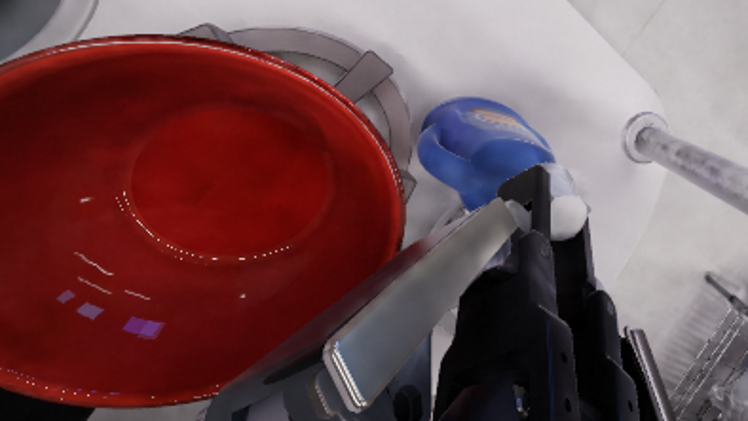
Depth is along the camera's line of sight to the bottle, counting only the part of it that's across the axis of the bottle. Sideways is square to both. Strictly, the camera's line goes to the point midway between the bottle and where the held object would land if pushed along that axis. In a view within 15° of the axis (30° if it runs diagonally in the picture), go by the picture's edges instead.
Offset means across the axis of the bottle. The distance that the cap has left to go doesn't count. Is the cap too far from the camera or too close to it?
Too close to the camera, by 2.8 mm.
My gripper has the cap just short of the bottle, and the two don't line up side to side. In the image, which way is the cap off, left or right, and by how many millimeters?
Right, 10.2 mm
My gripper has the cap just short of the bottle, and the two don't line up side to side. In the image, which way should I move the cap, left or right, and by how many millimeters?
Left, 10.2 mm
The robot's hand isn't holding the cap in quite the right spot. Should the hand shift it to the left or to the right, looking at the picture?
It should shift it to the left.
